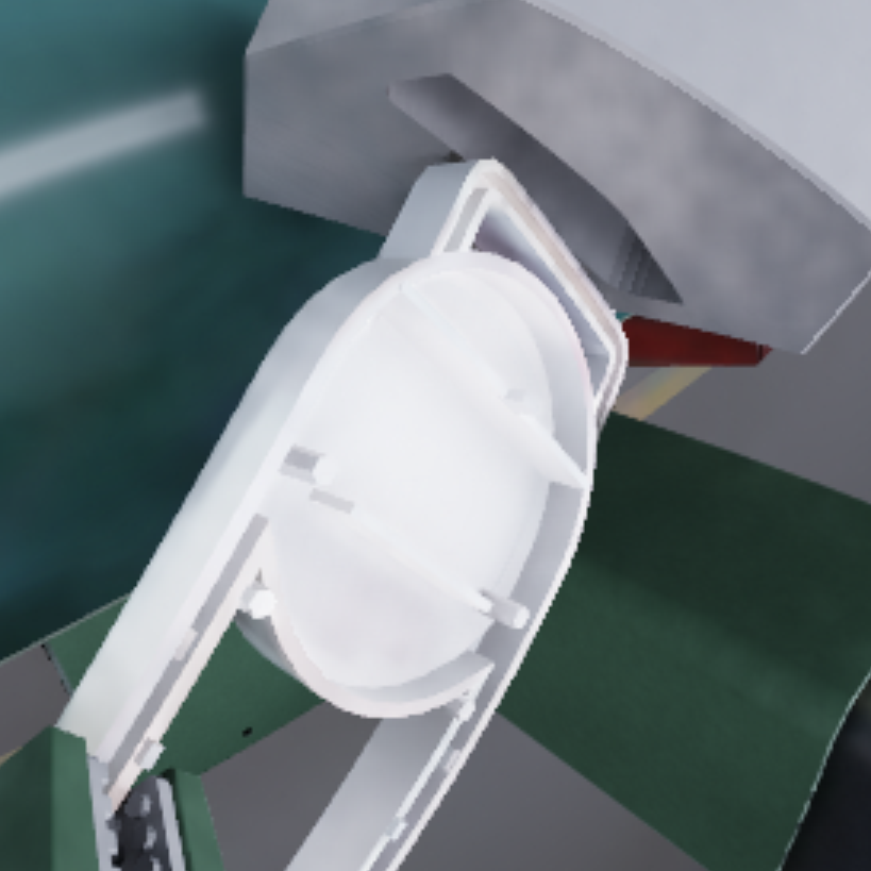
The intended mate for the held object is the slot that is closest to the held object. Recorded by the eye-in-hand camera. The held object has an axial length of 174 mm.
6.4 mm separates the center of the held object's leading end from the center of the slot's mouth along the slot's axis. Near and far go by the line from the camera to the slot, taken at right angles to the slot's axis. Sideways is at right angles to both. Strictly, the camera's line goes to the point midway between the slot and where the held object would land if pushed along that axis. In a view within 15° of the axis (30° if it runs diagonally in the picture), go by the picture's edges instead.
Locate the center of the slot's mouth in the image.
(564, 204)
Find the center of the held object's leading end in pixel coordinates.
(544, 253)
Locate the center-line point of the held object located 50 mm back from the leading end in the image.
(402, 553)
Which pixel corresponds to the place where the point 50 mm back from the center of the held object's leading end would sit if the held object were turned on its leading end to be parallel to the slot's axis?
(418, 562)
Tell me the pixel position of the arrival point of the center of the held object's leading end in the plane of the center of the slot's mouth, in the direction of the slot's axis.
(556, 216)
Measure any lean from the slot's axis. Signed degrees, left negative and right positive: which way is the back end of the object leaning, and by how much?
-3°
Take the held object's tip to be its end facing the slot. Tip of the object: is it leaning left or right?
Right.
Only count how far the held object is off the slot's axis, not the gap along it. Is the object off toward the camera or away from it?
away
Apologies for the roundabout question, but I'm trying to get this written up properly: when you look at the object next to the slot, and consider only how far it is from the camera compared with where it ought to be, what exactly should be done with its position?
Move it closer to the camera
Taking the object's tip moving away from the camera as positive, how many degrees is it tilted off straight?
12°
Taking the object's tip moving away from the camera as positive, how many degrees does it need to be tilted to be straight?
-12°
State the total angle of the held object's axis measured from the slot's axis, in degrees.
13°
